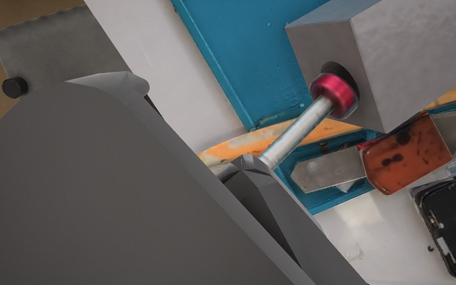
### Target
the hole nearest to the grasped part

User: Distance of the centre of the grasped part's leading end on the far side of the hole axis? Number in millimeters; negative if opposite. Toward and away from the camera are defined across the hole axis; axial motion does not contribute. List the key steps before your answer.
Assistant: Leading end at [338, 90], hole at [339, 86]
Gap along the axis ≈ 3.6 mm
Pushed straight in, it lands at [345, 86]
Its miss has a component of 5.1 px to the near side
Scale that way ≈ 1.32 px/mm
Offset = 5.1 / 1.32 = 3.9 mm
So: -3.9
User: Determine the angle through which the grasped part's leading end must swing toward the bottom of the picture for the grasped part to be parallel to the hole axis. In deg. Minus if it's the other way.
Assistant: +11
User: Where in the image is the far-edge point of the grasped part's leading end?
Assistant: [328, 96]
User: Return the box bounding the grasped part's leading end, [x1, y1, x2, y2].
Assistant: [319, 71, 359, 109]
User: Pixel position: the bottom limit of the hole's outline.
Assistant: [354, 109]
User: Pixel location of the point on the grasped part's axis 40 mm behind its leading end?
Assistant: [270, 158]
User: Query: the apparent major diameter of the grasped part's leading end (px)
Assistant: 50 px
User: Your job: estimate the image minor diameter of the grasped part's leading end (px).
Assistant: 24 px
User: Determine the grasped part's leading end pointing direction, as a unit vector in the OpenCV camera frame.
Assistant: [0.71, -0.68, 0.19]
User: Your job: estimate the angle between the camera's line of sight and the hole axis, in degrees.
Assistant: 59 degrees
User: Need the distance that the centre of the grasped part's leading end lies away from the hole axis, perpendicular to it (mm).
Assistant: 4.1 mm
